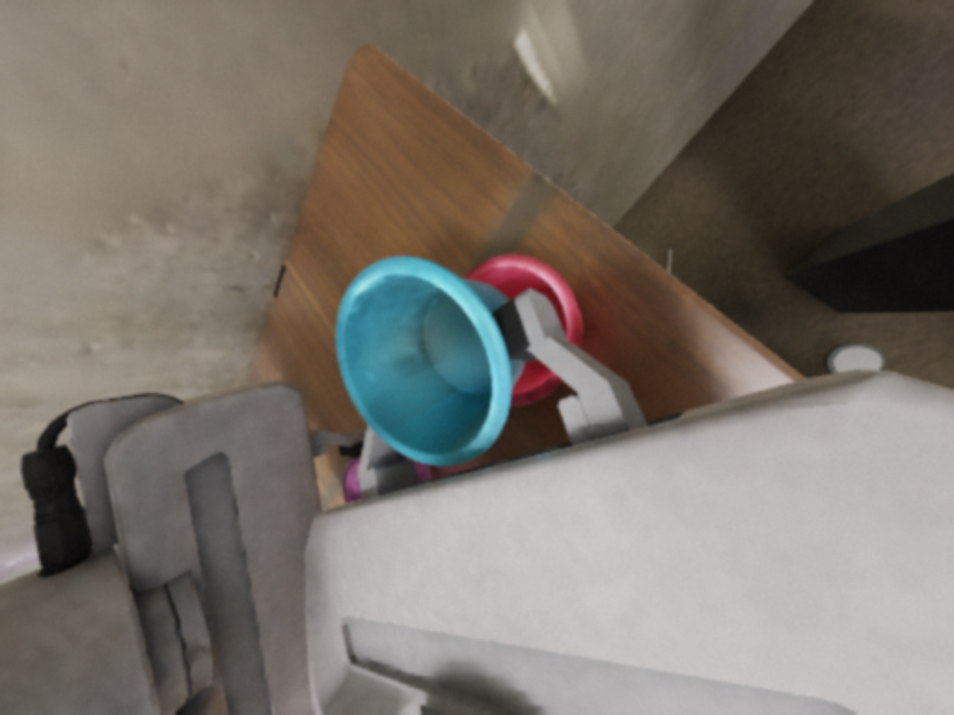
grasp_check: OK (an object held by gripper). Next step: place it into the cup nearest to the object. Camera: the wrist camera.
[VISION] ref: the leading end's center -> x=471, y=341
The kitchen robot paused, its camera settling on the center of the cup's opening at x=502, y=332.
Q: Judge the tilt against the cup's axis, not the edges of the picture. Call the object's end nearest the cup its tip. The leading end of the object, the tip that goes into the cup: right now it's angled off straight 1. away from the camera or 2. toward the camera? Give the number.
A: 1

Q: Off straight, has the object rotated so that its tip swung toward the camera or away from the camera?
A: Away from the camera

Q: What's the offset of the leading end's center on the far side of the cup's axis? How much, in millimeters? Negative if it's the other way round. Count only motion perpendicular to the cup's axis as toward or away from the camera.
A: 13.5

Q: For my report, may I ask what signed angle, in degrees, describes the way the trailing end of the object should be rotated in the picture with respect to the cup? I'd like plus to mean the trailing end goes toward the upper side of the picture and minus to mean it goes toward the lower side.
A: +9.3°

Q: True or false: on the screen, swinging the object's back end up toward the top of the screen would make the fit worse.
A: False

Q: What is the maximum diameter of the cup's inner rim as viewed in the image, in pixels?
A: 129 px

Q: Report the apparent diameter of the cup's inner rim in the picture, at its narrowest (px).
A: 114 px

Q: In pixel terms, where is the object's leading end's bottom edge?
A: x=482, y=396

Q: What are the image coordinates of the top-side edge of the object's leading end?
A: x=459, y=281

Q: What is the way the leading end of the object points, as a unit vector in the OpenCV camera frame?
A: [0.47, -0.27, 0.84]

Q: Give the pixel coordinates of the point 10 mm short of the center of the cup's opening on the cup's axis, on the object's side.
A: x=491, y=333

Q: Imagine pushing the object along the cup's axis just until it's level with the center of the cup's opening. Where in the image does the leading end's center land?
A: x=478, y=340

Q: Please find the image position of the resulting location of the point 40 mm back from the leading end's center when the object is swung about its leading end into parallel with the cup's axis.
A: x=410, y=349

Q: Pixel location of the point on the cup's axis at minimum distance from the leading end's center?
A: x=495, y=332
